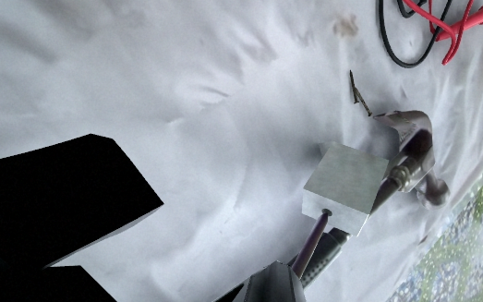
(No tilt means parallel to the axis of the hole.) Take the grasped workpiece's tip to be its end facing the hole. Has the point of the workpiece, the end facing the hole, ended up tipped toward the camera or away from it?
Away from it
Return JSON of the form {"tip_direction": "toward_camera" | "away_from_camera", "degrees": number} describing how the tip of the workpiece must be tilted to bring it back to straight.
{"tip_direction": "toward_camera", "degrees": 5}
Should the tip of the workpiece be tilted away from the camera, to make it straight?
No
